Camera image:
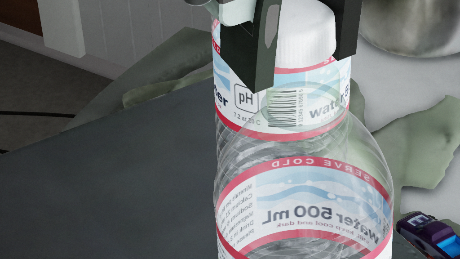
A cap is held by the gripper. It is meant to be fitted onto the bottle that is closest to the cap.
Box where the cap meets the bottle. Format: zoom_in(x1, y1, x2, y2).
zoom_in(170, 0, 380, 210)
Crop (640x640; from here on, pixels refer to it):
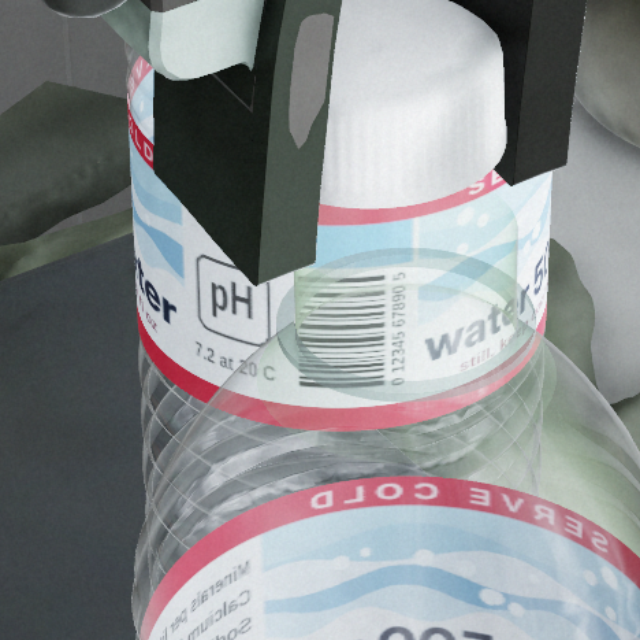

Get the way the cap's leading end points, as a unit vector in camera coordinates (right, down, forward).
[0.06, 0.82, 0.56]

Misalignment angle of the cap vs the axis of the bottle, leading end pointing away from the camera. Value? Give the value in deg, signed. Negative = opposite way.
-1

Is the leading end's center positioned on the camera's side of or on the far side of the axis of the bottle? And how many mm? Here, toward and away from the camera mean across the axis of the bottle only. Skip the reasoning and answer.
Far side, 2.5 mm

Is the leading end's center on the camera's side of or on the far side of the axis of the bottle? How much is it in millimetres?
Far side, 2.5 mm

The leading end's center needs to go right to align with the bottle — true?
Yes

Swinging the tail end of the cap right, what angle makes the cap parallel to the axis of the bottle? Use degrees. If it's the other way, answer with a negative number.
1

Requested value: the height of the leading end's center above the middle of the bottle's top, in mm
20.5 mm

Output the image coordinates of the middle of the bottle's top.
(405, 316)

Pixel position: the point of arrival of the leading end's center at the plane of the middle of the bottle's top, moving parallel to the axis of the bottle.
(378, 303)

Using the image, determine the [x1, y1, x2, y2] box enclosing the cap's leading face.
[246, 77, 505, 208]

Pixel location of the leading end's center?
(376, 140)

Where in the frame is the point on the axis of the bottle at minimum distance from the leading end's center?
(404, 153)

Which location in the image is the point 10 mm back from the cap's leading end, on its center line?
(373, 56)

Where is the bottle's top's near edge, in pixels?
(406, 392)
